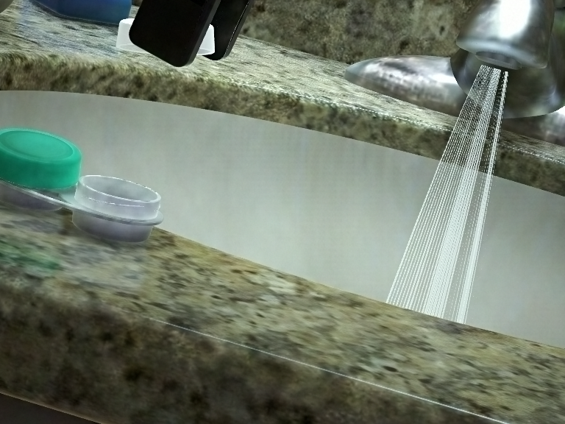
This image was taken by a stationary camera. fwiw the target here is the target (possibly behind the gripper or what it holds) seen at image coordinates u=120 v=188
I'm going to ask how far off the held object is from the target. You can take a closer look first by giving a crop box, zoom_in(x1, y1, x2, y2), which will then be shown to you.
zoom_in(0, 0, 300, 300)
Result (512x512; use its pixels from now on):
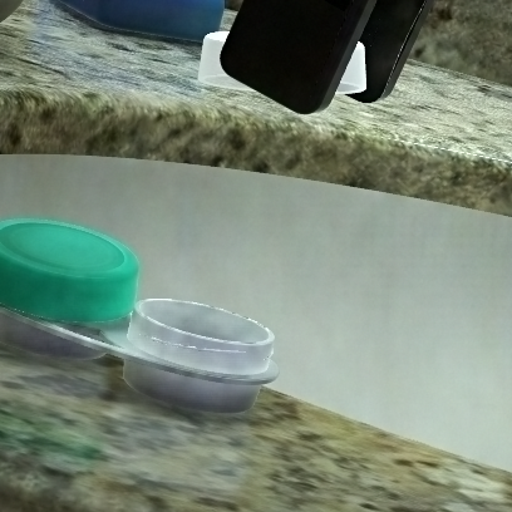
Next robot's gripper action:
Swing the held object's rear end 10.2 degrees to the right and 3.7 degrees nearer to the camera, pivoting on its bottom. Move the held object 4.0 mm to the left and 16.5 mm nearer to the camera. Then push it straight on.
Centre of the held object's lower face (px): (282, 85)
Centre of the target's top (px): (204, 320)
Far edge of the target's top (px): (208, 305)
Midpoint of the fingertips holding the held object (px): (302, 88)
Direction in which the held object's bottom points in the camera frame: [-0.06, 0.98, 0.17]
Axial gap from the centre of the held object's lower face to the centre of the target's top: 43.9 mm
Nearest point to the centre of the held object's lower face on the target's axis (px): (257, 94)
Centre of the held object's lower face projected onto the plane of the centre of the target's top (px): (230, 306)
